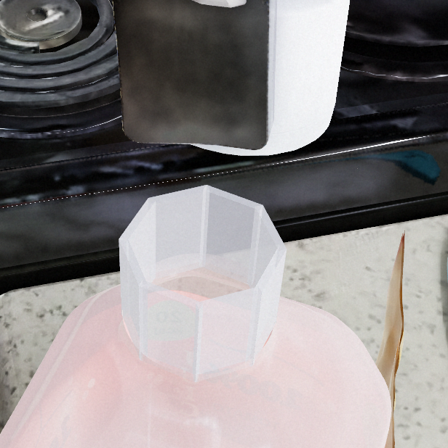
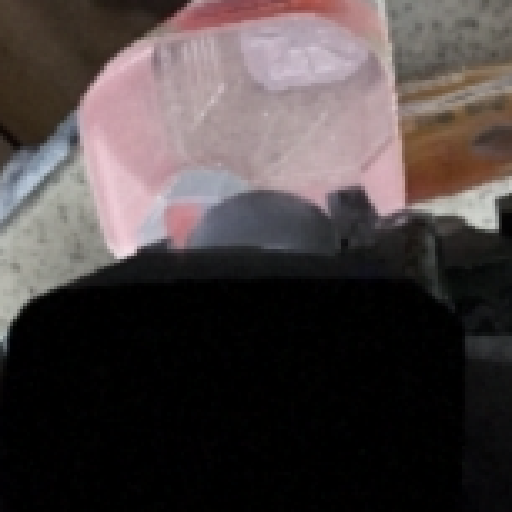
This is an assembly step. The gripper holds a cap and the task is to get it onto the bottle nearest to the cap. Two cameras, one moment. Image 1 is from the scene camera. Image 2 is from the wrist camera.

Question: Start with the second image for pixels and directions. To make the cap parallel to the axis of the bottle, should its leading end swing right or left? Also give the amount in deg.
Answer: 9 deg right

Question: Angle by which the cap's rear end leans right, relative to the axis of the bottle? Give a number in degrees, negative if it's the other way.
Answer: 9

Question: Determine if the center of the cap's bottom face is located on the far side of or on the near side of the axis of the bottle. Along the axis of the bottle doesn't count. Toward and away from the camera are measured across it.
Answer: near side

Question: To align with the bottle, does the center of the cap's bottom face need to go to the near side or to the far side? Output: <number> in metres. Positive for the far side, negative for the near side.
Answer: 0.0102

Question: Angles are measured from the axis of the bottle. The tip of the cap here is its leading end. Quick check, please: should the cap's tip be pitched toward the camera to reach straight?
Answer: Yes

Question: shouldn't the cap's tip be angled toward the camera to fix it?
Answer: yes

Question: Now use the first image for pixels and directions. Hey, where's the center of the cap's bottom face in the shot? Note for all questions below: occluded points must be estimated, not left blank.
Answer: (233, 97)

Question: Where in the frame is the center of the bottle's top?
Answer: (203, 244)

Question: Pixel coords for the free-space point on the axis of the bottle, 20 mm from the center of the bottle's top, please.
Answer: (208, 155)

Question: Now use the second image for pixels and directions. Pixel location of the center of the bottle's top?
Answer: (195, 251)

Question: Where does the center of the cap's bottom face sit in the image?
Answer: (264, 267)

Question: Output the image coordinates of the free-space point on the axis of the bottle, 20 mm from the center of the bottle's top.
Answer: (177, 291)

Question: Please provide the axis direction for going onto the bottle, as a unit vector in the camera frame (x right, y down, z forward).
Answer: [0.17, -0.34, 0.93]

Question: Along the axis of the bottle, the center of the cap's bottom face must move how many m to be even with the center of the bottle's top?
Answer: 0.0169 m

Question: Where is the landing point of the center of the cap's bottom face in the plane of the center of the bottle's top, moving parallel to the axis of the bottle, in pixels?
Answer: (273, 235)

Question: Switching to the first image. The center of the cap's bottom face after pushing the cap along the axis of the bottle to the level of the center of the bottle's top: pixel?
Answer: (227, 172)

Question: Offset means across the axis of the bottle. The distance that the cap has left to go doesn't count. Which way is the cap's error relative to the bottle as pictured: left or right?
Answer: Right

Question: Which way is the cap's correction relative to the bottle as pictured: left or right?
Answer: Left
